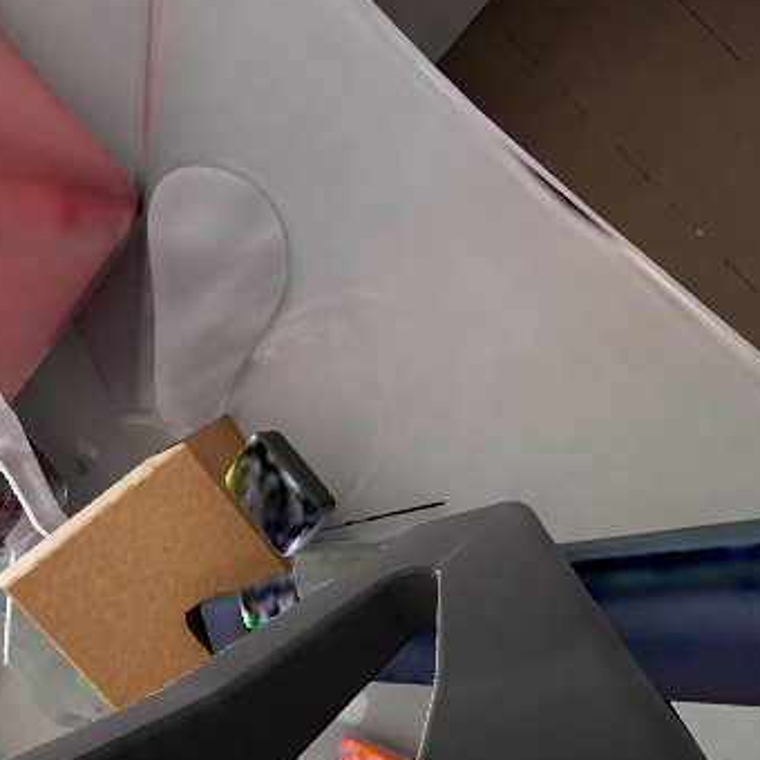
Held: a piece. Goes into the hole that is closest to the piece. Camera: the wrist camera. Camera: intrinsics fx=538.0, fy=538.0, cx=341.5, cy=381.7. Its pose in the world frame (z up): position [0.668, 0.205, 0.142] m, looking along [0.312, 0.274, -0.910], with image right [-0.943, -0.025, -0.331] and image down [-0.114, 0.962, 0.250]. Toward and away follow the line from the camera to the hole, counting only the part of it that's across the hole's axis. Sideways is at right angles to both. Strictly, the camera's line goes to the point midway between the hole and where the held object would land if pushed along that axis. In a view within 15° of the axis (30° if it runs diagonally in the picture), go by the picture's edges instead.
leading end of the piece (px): (219,631)
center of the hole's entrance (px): (217,633)
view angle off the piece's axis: 30 degrees
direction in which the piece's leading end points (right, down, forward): [-0.66, 0.31, 0.68]
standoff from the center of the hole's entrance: 1 mm
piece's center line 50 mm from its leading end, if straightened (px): (367,690)
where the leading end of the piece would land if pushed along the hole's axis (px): (216,630)

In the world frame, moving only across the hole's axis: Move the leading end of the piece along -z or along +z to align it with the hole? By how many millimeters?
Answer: 0 mm

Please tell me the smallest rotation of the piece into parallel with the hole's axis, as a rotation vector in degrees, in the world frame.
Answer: [-6, 9, 0]

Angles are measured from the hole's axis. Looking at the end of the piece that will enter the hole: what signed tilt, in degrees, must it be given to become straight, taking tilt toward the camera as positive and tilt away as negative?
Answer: -6°

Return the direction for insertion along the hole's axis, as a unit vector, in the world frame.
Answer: [0.74, 0.46, -0.50]

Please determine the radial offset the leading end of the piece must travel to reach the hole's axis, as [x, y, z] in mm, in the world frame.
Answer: [-0.3, 0.6, 0.1]

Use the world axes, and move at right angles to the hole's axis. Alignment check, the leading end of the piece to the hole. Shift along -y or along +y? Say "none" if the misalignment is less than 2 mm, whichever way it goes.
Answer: none
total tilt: 11 degrees
